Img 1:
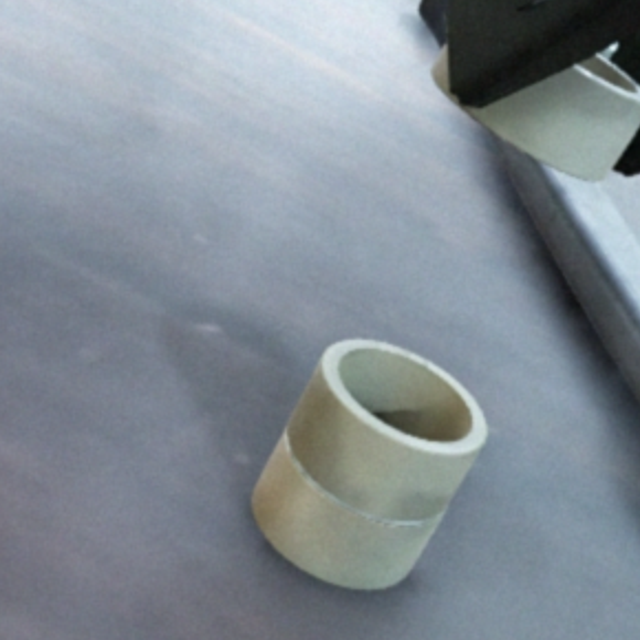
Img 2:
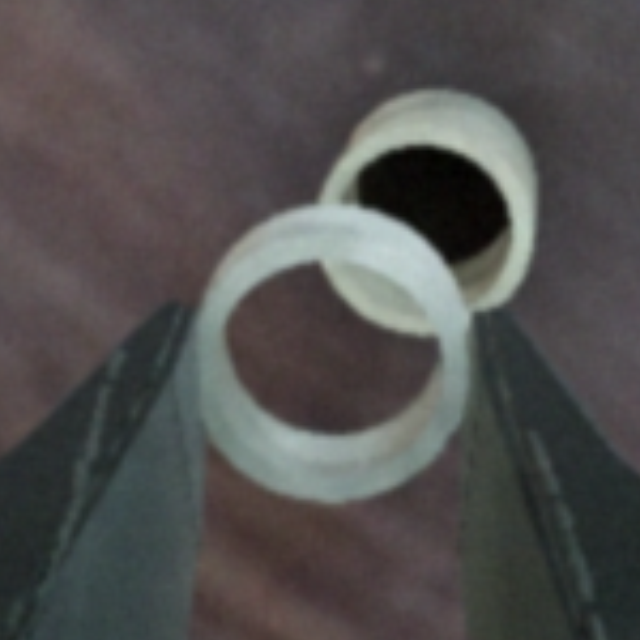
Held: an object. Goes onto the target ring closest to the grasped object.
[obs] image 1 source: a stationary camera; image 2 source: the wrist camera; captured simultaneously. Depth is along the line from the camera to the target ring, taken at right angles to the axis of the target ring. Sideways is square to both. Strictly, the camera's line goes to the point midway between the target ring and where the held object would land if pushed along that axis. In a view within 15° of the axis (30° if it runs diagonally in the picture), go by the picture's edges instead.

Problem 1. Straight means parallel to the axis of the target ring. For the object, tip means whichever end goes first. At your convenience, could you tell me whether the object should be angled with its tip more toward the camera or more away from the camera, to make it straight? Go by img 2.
Toward

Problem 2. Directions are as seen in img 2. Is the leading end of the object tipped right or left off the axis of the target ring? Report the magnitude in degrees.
5° left

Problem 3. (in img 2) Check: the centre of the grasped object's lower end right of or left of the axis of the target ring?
left

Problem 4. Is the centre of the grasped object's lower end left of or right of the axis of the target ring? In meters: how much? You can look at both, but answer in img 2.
0.0042 m left
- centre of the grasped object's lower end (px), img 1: [517, 125]
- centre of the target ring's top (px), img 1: [406, 393]
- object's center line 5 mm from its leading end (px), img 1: [543, 84]
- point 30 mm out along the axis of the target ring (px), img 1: [528, 174]
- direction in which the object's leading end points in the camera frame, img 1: [-0.52, 0.80, 0.29]
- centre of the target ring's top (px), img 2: [423, 231]
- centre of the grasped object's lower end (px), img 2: [333, 333]
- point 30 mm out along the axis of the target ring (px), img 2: [393, 323]
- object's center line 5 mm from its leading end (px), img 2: [331, 352]
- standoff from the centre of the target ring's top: 0.0348 m
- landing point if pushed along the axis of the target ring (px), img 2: [379, 224]
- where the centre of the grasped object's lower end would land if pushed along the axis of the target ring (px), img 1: [374, 388]
